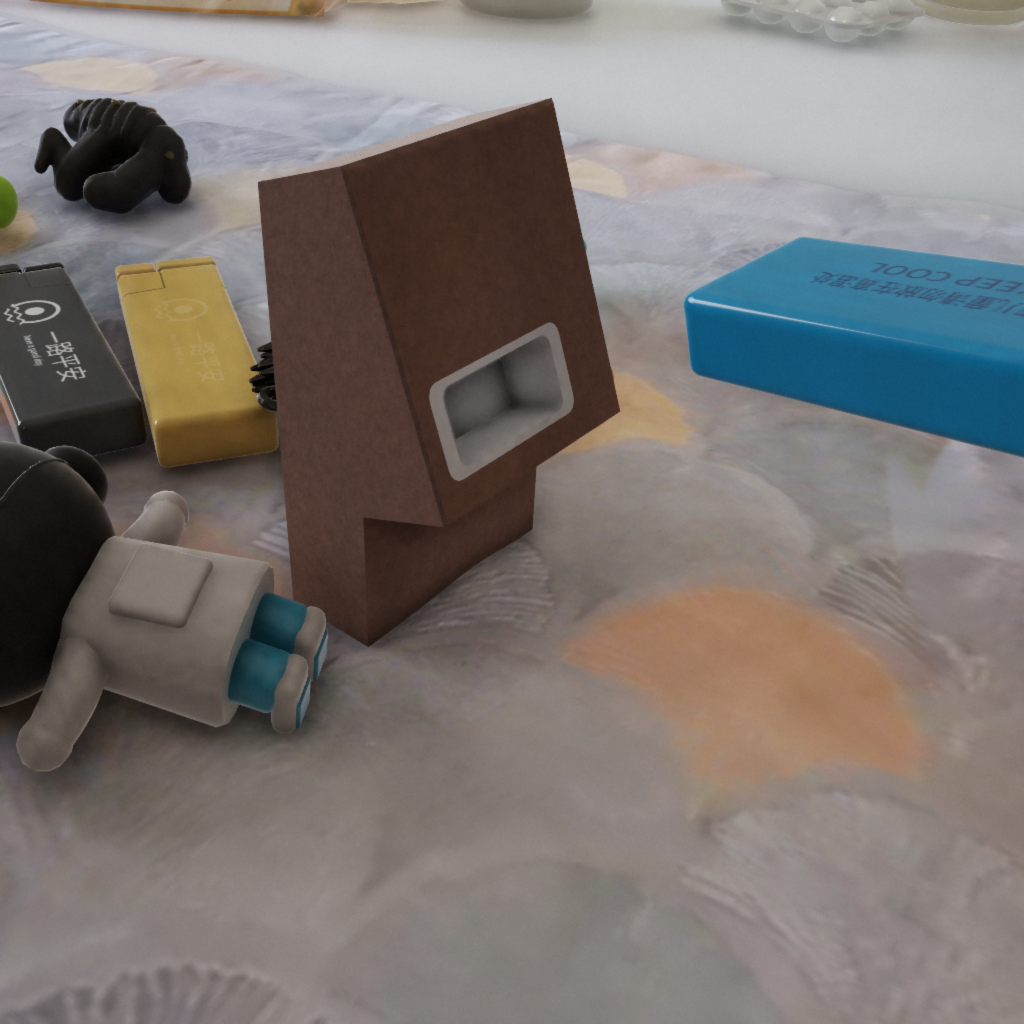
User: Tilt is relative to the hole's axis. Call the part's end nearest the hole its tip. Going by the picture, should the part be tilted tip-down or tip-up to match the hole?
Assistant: tip-down
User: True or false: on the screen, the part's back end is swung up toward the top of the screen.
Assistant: False
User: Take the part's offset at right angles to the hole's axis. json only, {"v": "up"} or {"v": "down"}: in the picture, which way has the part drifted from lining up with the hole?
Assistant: {"v": "up"}
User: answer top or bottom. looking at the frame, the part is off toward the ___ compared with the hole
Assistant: top
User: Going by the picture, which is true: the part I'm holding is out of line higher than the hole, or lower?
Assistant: higher
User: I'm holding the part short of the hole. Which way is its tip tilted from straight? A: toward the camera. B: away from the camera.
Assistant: B
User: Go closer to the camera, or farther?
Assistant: Closer.
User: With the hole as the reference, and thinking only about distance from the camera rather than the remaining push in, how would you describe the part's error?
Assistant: Further from the camera than the target
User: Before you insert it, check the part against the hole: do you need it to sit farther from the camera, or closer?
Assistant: Closer
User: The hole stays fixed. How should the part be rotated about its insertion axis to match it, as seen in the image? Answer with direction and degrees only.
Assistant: clockwise 3 degrees
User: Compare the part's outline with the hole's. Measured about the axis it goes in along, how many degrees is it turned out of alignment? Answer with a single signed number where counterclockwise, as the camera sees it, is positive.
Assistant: +3 degrees
